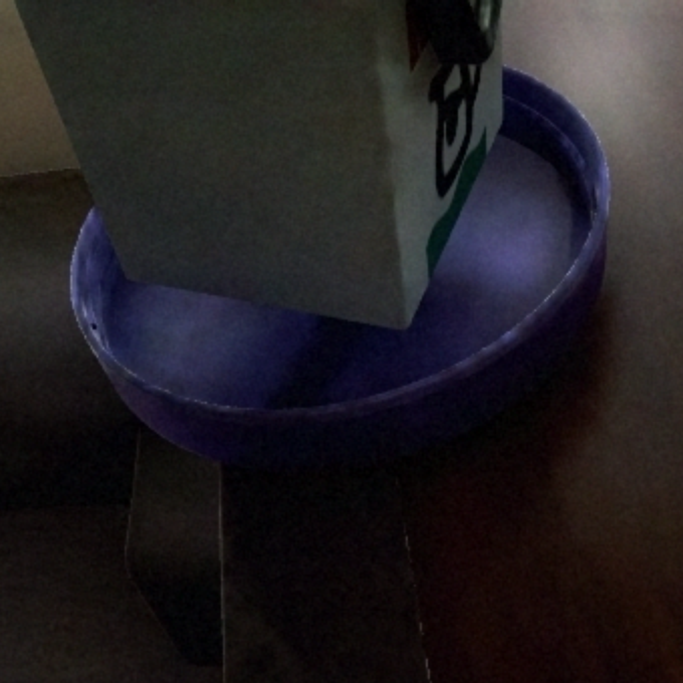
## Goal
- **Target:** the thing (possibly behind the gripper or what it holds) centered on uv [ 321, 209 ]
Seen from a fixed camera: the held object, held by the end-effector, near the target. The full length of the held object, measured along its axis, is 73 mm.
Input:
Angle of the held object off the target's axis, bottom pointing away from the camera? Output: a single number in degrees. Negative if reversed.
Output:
2
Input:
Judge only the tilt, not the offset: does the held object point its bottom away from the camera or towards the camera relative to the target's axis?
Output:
away
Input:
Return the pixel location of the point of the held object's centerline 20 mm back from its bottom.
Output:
(296, 106)
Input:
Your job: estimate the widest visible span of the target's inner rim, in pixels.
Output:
532
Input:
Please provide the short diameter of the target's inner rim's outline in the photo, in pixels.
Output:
339
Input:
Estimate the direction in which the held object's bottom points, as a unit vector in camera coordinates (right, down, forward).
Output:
[0.24, 0.62, 0.75]
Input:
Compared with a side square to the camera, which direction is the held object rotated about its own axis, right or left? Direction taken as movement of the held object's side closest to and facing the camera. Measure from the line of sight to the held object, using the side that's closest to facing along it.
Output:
left
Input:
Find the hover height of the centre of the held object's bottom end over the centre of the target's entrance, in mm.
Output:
2.1
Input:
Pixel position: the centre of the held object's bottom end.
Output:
(315, 201)
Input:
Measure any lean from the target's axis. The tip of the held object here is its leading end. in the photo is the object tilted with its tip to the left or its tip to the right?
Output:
left
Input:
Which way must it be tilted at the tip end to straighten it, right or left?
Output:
right
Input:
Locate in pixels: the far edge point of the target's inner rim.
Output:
(285, 71)
